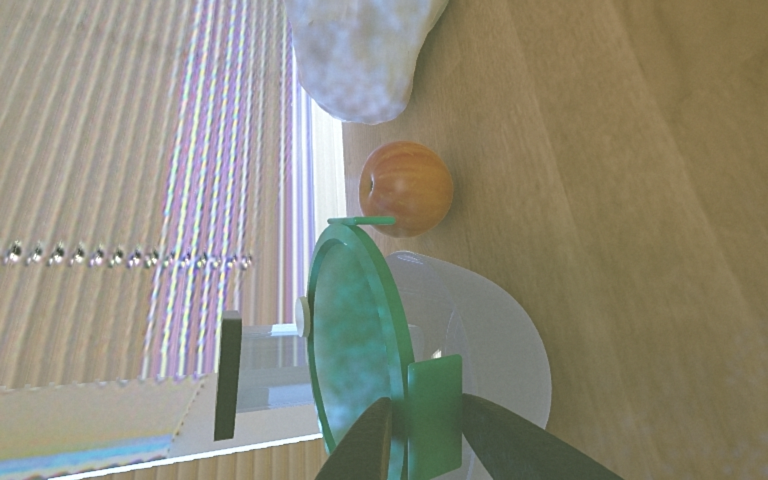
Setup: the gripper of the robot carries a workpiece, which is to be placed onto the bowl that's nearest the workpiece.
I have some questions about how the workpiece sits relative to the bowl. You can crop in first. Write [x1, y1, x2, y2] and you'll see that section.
[170, 60, 590, 480]
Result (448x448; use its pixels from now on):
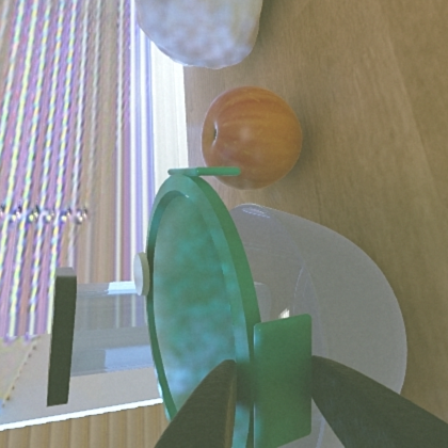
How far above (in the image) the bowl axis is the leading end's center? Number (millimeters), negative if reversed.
13.9
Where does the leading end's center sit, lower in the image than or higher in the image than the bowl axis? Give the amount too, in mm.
Higher, 13.9 mm
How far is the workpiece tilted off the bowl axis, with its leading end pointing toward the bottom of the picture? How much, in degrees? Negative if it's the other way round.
-6
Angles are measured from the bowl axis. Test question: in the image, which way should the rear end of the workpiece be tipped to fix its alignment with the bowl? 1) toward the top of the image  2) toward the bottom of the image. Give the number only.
1
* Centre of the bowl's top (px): (241, 334)
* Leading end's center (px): (222, 308)
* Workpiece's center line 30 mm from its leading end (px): (168, 318)
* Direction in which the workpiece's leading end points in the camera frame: [0.90, -0.03, 0.44]
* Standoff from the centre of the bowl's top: 9.2 mm
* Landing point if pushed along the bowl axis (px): (238, 307)
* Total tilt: 6°
